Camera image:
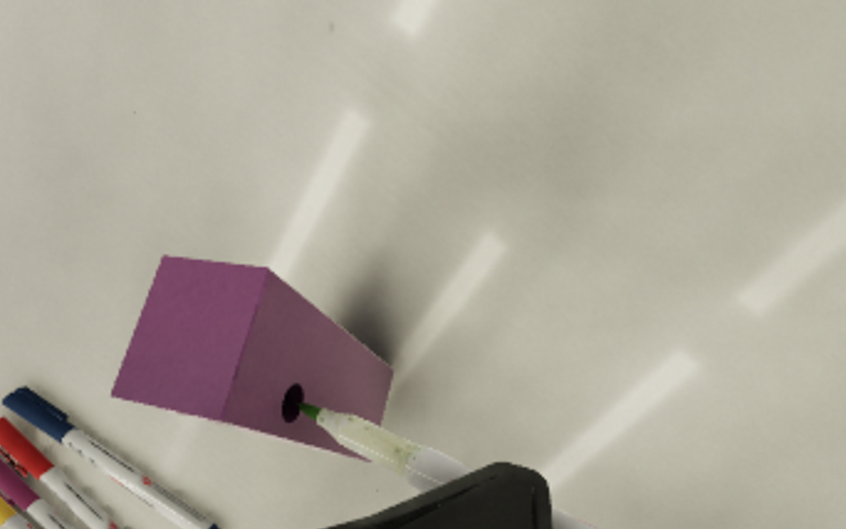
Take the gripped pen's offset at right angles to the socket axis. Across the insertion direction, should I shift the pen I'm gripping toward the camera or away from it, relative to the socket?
I should shift it toward the camera.
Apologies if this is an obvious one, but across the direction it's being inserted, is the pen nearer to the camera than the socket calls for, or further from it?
further
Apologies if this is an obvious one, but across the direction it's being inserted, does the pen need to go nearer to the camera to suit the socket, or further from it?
nearer
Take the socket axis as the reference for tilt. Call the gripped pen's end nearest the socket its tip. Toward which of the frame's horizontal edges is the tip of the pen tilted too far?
Toward the top edge
